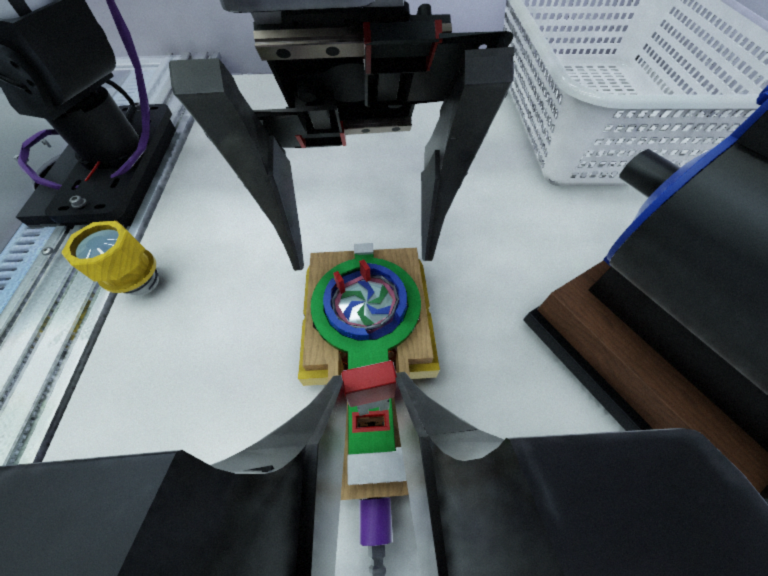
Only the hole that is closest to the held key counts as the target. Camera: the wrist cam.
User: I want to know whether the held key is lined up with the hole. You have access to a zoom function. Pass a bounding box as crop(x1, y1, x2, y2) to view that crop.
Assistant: crop(320, 360, 420, 460)
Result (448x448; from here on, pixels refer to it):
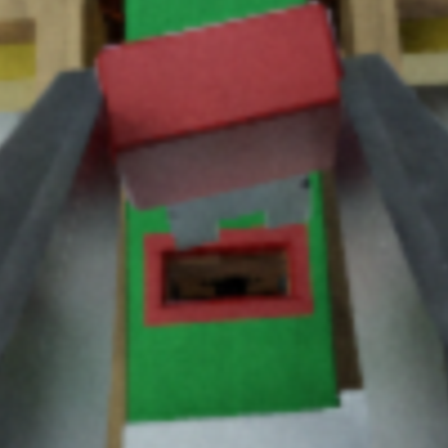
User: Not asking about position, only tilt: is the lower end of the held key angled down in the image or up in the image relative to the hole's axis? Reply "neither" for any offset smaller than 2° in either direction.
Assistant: Down
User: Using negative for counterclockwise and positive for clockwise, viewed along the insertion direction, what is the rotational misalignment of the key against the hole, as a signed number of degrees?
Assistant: -8.7°
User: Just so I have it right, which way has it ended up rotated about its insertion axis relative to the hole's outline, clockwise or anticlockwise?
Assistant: Anticlockwise
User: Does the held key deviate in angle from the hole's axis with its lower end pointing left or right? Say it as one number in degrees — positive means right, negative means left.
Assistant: 0.6
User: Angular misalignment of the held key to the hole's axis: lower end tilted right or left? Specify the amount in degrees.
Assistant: Right, 0.6°
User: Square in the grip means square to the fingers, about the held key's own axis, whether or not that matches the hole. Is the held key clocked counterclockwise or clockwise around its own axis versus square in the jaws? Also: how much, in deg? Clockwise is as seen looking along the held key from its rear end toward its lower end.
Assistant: Counterclockwise, 9.5°
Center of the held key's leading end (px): x=241, y=222
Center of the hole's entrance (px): x=227, y=273
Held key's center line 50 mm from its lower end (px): x=221, y=80
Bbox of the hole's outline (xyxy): [163, 244, 291, 303]
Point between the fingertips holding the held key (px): x=224, y=48
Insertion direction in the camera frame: [0.00, 0.53, 0.85]
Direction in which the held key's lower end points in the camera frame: [0.01, 0.57, 0.82]
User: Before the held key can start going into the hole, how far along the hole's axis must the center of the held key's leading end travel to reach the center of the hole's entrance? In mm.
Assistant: Can't tell exactly from nearly end-on: about 17 to 40 mm. A look from the side would settle it.
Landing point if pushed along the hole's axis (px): x=247, y=272
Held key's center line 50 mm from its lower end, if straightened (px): x=226, y=104
